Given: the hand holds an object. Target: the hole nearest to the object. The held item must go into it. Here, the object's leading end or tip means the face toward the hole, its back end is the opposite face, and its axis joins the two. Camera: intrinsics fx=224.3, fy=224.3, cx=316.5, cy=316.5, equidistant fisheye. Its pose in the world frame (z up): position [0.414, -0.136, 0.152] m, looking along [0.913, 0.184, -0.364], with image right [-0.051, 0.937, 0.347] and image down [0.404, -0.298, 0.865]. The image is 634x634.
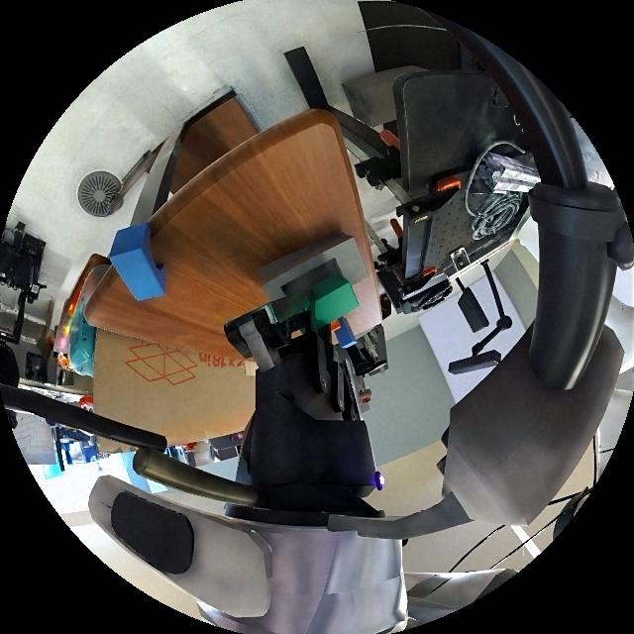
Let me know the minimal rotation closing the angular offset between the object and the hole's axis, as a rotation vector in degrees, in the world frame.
[1, -4, 1]
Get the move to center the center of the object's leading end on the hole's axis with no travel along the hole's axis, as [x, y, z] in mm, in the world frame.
[-10.3, -1.0, -8.8]
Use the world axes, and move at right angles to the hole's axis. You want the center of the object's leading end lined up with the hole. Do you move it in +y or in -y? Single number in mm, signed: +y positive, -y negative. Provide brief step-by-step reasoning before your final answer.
Move right ≈ -3.5 mm, along [0.09, 0.98, 0.18]
Move down in the image ≈ -13.1 mm, along [0.76, -0.19, 0.62]
y: -3.5 × 0.98 + -13.1 × -0.19 = -0.9 mm
So: -0.9
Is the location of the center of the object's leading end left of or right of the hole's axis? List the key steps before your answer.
Leading end at (318, 298), hole at (313, 284)
Gap along the axis ≈ 3.5 mm
Pushed straight in, it lands at (317, 296)
Its miss has a component of 3.5 px right
Scale that way ≈ 0.98 px/mm
Offset = 3.5 / 0.98 = 3.6 mm
So: right
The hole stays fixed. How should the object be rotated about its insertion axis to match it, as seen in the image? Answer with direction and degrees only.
clockwise 2 degrees
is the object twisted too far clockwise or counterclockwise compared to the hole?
counterclockwise
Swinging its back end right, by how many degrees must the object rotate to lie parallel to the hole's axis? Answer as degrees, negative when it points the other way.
-2
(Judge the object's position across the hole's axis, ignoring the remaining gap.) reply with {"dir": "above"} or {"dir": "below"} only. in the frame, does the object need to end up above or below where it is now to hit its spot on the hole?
{"dir": "above"}
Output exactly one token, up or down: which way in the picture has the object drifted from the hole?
down
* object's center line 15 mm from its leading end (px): (322, 304)
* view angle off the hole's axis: 21 deg
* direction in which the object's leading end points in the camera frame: [-0.26, -0.47, 0.85]
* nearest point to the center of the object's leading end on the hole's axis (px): (314, 285)
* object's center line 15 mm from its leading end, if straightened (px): (321, 303)
